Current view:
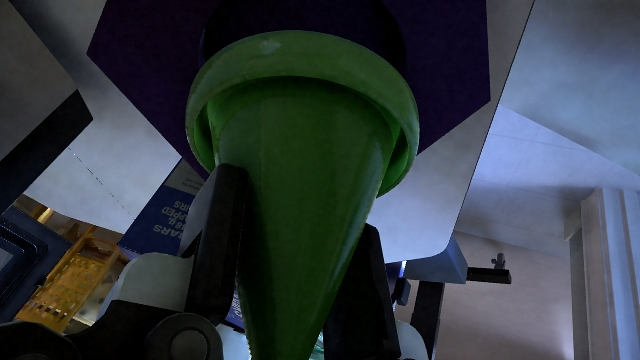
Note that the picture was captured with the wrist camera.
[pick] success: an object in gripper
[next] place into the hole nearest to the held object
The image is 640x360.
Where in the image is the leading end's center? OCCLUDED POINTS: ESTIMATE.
(304, 124)
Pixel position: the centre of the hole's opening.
(304, 80)
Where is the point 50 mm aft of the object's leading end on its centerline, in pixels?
(288, 278)
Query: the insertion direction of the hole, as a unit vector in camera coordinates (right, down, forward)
[-0.04, -0.74, 0.67]
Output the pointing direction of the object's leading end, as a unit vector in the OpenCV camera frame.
[0.06, -0.84, 0.55]
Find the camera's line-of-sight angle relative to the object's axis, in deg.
49 degrees
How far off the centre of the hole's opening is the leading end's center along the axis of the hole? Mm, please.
27 mm
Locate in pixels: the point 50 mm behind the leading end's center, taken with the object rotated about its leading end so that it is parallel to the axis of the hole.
(307, 264)
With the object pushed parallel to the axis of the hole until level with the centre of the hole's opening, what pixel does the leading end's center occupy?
(303, 76)
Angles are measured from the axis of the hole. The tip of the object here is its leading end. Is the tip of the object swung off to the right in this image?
Yes.
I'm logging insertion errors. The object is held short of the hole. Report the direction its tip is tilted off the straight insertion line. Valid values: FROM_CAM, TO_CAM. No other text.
TO_CAM
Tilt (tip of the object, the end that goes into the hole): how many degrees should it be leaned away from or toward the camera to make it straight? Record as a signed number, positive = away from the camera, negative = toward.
9°
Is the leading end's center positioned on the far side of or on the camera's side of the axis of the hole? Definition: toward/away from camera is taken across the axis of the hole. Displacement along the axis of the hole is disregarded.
camera's side
